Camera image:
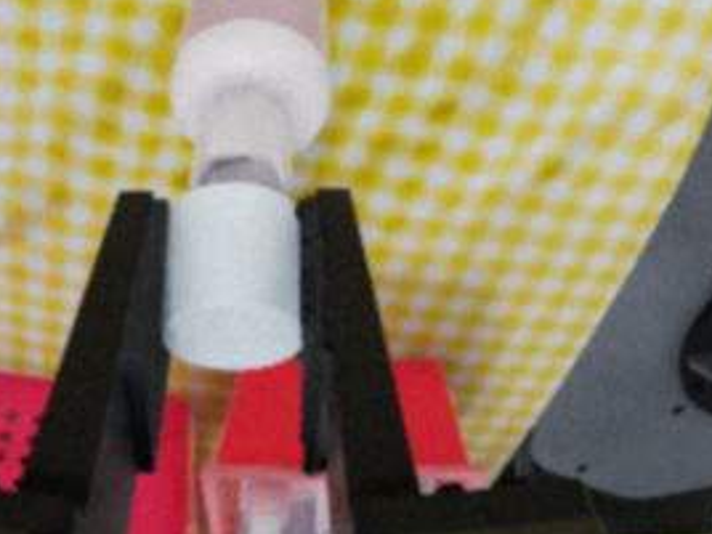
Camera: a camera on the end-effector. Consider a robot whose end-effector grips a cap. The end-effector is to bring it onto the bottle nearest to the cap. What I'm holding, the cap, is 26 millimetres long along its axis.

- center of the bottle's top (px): [240, 187]
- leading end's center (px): [234, 221]
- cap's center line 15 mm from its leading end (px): [234, 288]
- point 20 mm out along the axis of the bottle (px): [232, 259]
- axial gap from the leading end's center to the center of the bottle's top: 10.2 mm
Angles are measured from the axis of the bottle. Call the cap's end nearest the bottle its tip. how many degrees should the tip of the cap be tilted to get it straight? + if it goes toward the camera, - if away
-10°
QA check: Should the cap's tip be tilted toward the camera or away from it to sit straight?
The tip should be tilted 10° away from the camera.
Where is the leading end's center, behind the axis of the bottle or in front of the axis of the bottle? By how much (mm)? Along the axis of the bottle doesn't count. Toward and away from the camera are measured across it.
0.1 mm in front
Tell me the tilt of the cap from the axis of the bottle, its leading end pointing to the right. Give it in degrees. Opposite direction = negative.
-5
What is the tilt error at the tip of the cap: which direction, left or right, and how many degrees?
Left, 5°
